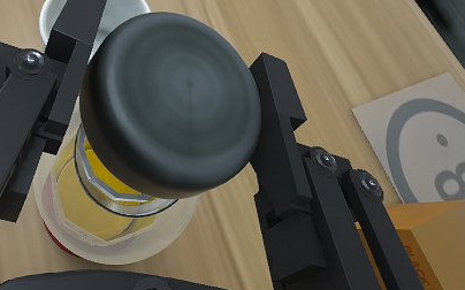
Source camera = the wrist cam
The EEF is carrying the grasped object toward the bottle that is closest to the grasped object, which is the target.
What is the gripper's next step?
Swing the grasped object's rear end 13 deg left and 5 deg down in the image, pivoting on its bottom. Shift the grasped object 2.0 mm left and 1.6 mm down in the image. Then push it straight on.
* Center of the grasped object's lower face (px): (164, 106)
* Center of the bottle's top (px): (138, 137)
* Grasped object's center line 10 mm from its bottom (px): (183, 89)
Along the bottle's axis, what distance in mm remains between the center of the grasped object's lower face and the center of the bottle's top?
Hard to tell from nearly end-on: roughly 18 to 31 mm. A side view would settle it.
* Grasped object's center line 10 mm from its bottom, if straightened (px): (174, 92)
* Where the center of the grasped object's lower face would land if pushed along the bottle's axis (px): (144, 132)
